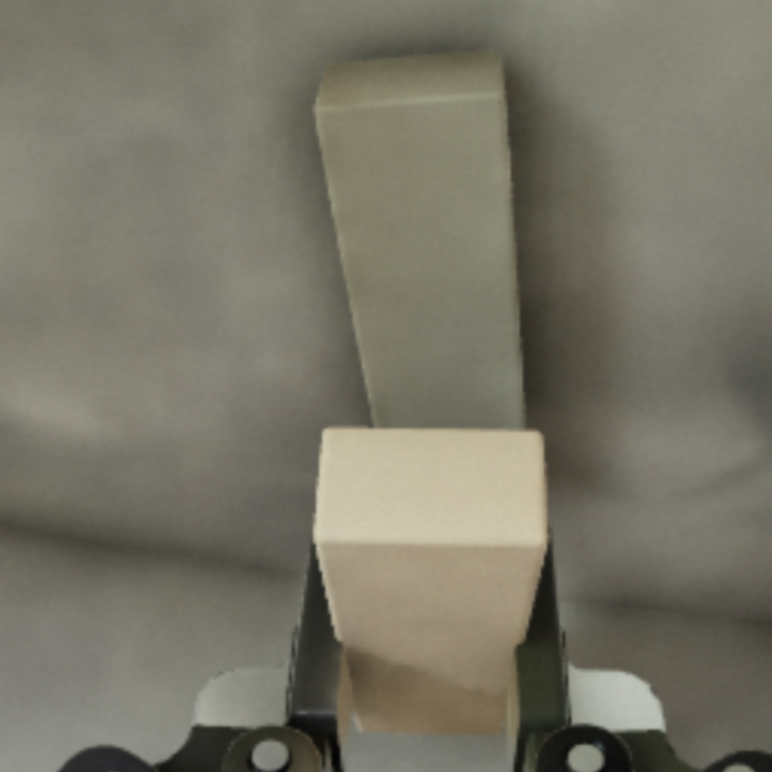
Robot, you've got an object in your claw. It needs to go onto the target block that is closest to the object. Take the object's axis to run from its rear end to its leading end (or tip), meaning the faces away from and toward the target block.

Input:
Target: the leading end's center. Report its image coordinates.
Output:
(431, 568)
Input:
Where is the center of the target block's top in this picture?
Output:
(436, 324)
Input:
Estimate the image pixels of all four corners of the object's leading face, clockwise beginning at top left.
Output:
(322, 423), (543, 427), (500, 658), (360, 656)
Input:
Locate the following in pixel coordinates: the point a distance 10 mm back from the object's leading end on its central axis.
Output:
(430, 633)
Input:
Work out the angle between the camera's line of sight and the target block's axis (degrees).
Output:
39 degrees
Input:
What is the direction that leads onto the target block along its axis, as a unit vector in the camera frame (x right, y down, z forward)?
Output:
[0.00, -0.68, 0.74]
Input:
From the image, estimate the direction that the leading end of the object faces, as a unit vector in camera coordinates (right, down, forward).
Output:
[0.01, -0.81, 0.58]
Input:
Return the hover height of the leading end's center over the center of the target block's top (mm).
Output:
28 mm
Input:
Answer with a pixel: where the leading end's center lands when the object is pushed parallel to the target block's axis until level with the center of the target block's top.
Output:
(433, 430)
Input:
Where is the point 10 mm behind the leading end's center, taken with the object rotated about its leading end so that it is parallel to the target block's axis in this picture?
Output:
(430, 626)
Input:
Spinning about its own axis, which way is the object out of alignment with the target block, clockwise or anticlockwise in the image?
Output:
It's out clockwise.
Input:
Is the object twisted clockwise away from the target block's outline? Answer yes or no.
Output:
Yes
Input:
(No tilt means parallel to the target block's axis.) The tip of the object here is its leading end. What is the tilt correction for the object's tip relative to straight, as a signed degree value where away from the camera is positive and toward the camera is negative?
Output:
+12°
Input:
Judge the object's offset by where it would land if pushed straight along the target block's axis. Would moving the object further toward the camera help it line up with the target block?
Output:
Yes
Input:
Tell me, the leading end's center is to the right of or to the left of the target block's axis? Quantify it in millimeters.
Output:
0 mm
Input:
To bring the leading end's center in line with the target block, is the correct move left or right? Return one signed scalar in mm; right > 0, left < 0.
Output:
0
